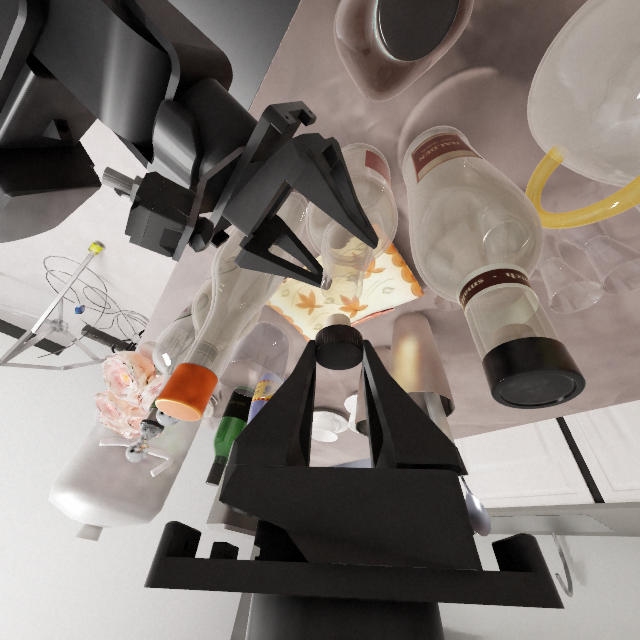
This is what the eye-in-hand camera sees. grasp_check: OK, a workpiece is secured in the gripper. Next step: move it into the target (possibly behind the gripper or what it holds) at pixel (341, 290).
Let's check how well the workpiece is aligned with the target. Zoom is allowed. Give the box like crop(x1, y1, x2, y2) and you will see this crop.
crop(280, 260, 430, 410)
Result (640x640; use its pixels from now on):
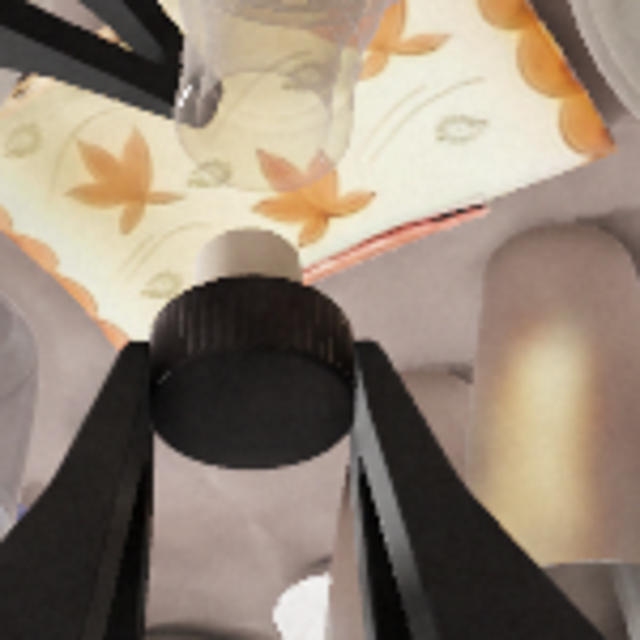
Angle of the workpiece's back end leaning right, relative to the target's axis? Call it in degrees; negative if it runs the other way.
7
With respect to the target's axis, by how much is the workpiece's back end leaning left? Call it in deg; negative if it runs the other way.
-7
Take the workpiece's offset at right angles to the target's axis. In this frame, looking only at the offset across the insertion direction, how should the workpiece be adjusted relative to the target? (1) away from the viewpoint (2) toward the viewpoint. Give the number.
1
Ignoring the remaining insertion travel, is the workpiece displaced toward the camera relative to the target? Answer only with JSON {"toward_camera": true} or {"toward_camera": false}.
{"toward_camera": true}
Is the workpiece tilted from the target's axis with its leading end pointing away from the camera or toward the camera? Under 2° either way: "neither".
neither
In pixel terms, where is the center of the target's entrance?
(261, 129)
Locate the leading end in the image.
(248, 260)
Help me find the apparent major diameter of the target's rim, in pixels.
137 px
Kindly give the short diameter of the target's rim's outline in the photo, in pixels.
105 px
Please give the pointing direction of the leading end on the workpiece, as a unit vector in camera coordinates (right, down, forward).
[0.03, -0.73, 0.68]
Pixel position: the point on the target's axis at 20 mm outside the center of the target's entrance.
(249, 211)
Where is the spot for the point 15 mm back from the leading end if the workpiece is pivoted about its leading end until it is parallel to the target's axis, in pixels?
(237, 339)
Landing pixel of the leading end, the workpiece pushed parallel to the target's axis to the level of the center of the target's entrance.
(268, 116)
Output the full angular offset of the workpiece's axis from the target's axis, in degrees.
7°
